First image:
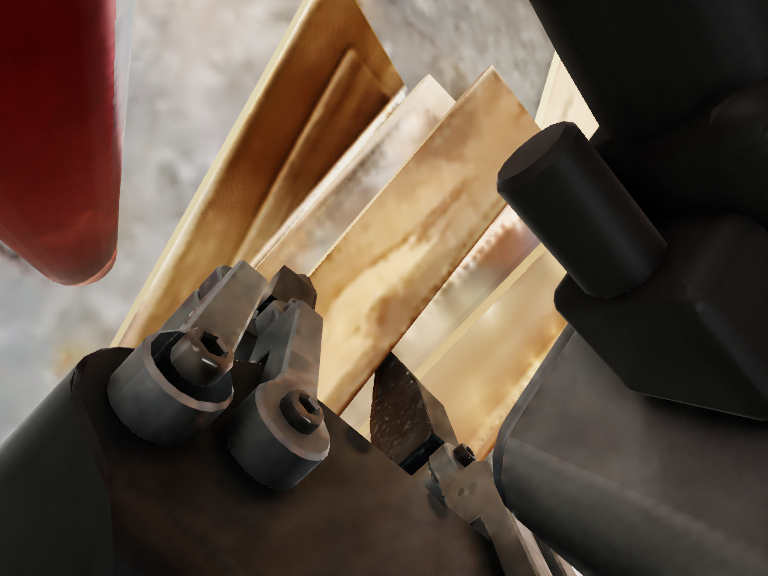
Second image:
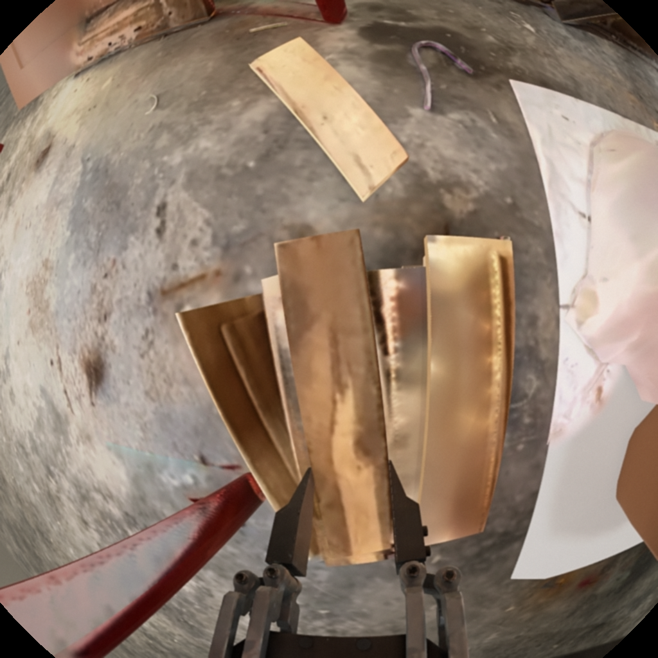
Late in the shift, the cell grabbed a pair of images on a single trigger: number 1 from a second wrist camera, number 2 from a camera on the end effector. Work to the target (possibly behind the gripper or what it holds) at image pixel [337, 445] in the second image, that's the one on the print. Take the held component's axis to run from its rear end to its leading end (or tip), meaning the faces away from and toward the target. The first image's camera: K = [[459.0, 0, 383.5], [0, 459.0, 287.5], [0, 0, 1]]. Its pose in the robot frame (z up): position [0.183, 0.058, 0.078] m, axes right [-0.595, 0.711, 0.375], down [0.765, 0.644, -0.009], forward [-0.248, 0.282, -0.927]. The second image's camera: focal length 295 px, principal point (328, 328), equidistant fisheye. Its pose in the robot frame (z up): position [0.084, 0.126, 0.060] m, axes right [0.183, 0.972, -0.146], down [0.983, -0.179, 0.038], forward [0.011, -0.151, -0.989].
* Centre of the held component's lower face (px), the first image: (388, 267)
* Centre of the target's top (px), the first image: (326, 293)
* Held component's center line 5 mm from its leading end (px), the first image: (393, 266)
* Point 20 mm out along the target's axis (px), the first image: (341, 293)
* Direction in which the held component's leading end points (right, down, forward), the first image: [-0.39, 0.04, 0.92]
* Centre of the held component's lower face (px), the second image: (346, 415)
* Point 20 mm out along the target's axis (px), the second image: (332, 460)
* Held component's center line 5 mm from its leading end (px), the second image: (345, 417)
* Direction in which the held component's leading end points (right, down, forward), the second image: [0.16, -0.01, 0.99]
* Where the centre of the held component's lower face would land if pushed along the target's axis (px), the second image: (348, 408)
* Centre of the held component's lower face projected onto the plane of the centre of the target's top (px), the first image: (377, 269)
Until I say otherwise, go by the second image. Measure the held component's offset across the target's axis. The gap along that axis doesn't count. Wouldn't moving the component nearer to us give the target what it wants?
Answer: No
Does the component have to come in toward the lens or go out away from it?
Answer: out
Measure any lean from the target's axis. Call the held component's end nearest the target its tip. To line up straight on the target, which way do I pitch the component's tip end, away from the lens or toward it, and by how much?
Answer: Toward the lens, 2°
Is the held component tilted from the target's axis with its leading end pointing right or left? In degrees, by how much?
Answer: 1 degree right
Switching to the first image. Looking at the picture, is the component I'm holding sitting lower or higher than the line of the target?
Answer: higher
